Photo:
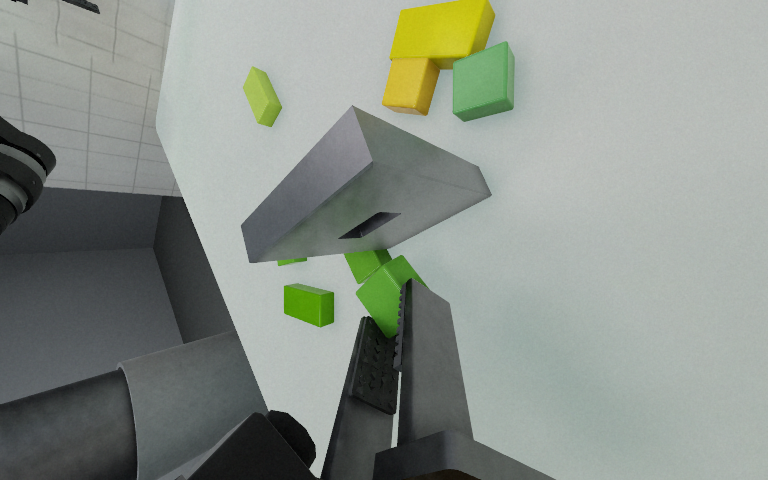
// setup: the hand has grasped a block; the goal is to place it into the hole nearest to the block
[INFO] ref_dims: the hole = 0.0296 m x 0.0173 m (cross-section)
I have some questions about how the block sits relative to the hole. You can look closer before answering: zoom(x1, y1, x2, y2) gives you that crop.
zoom(290, 190, 430, 330)
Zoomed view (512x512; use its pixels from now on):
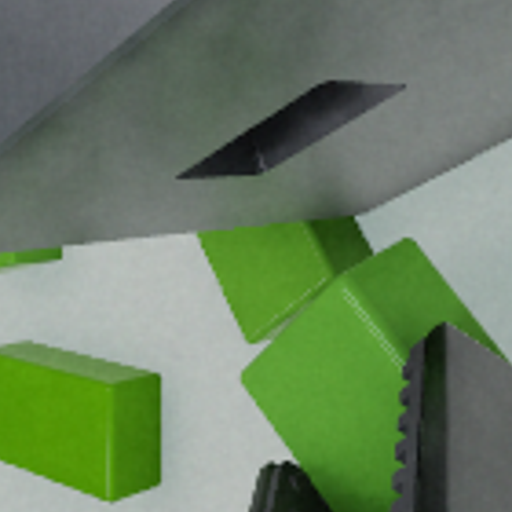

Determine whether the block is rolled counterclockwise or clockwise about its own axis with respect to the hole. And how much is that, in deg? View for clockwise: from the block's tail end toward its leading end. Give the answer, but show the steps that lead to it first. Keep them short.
Across its leading end, its midline runs from (281, 329) to (356, 284)
Matched to the hole, that would run from (285, 325) to (352, 288)
So it's rolled about 7° counterclockwise
Final answer: Counterclockwise, 7 deg

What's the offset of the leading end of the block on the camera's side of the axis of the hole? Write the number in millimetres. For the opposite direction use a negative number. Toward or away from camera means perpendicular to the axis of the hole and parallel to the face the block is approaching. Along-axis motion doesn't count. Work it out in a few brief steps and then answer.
Leading end at (320, 305), hole at (289, 133)
Gap along the axis ≈ 21.7 mm
Pushed straight in, it lands at (271, 162)
Its miss has a component of 22.2 px away from the camera
Scale that way ≈ 1.95 px/mm
Offset = 22.2 / 1.95 = 11.4 mm
Final answer: -11.4

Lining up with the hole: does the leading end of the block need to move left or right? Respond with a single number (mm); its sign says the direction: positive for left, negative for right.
-3.6

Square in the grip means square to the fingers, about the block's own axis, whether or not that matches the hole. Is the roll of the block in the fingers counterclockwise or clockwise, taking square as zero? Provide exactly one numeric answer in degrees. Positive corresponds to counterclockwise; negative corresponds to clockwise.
8

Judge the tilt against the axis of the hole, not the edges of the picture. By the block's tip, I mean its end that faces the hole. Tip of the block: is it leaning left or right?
Left.
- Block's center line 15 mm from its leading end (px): (386, 394)
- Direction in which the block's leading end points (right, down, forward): [-0.60, -0.77, 0.20]
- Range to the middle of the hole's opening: 13.0 cm
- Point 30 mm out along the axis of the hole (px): (364, 350)
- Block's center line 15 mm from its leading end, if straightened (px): (356, 410)
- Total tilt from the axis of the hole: 18 deg
